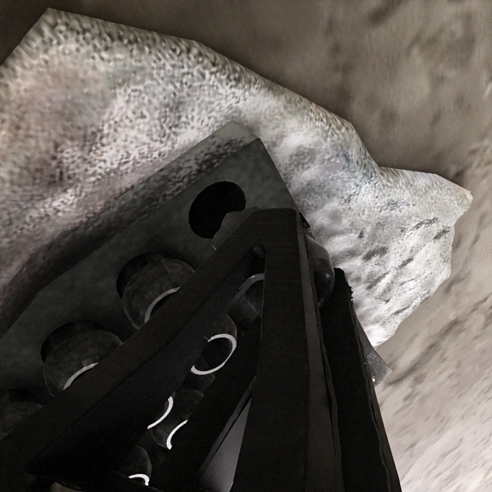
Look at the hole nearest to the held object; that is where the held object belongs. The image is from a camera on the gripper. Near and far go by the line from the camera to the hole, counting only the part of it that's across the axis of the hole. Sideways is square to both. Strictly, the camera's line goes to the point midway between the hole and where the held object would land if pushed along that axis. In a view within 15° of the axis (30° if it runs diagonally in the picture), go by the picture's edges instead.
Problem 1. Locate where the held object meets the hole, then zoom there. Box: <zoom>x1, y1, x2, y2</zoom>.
<zoom>150, 150, 290, 290</zoom>
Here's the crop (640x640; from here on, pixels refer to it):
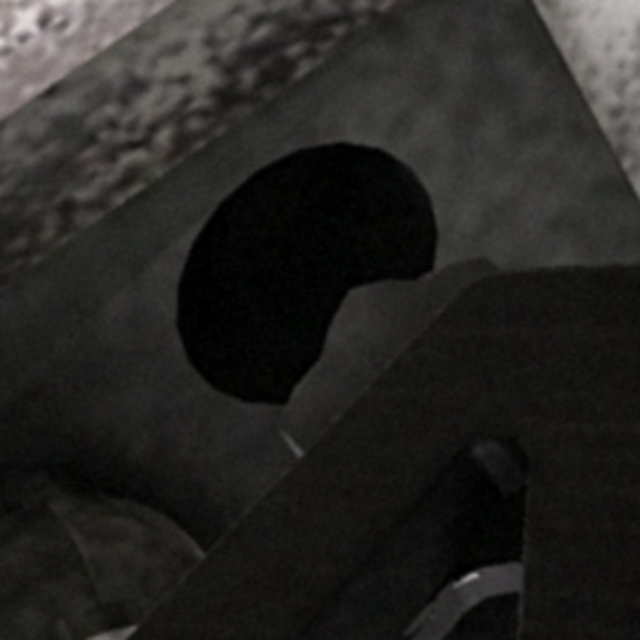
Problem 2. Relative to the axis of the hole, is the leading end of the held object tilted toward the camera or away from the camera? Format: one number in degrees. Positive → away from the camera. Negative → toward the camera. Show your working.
If it were straight, the held object would be seen about 46° from end-on
It's seen about 46° from end-on
Its rear end leans 46 - 46 = 0°
Final answer: 0
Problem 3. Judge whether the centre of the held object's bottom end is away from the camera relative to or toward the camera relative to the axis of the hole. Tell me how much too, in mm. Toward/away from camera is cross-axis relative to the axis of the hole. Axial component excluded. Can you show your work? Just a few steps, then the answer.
Leading end at (406, 383), hole at (309, 276)
Gap along the axis ≈ 14.1 mm
Pushed straight in, it lands at (289, 269)
Its miss has a component of 19.9 px toward the camera
Scale that way ≈ 12.04 px/mm
Offset = 19.9 / 12.04 = 1.7 mm
Final answer: 1.7 mm toward
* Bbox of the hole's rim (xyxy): [176, 142, 434, 404]
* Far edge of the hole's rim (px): (385, 350)
